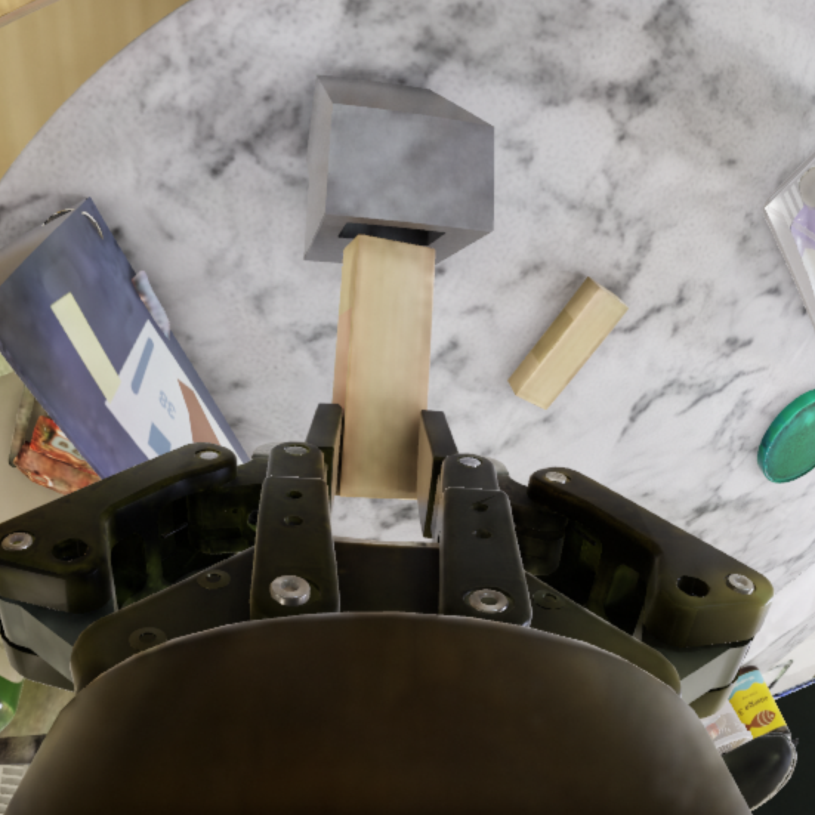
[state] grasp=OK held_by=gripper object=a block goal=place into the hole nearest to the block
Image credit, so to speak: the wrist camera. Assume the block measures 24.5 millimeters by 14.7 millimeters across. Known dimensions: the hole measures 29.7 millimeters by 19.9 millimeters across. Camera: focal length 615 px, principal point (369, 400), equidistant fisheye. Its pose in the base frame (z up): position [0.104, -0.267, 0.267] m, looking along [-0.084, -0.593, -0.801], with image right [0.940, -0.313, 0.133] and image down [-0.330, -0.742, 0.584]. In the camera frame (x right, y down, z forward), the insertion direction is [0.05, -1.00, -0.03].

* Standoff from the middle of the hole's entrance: 0.0044 m
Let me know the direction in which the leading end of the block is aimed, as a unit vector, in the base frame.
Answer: [0.38, 0.66, -0.65]
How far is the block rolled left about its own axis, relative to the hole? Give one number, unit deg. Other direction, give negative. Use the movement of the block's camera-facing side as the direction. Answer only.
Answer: -8
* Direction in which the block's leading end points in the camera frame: [0.07, -0.99, 0.10]
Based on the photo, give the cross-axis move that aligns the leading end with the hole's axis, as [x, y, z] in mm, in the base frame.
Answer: [0.0, -0.4, -0.5]
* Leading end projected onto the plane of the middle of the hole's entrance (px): (389, 234)
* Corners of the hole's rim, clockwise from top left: (346, 222), (446, 232), (427, 246), (337, 237)
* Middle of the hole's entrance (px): (390, 234)
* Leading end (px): (389, 248)
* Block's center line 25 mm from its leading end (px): (384, 328)
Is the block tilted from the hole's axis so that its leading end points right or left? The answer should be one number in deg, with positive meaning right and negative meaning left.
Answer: 1
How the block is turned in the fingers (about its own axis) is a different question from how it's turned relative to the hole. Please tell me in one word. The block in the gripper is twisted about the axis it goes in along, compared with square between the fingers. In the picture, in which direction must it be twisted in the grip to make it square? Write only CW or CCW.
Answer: CCW
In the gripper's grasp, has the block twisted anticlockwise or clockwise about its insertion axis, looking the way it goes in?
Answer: Clockwise
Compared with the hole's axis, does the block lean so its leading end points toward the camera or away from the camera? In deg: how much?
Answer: Away, 7°
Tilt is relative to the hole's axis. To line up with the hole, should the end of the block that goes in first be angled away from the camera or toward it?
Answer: toward
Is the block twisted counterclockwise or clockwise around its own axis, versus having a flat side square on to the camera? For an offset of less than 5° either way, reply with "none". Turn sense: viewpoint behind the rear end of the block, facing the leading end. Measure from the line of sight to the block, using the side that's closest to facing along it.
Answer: Clockwise
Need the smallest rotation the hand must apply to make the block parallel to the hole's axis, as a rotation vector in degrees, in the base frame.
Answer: [7, -2, 2]
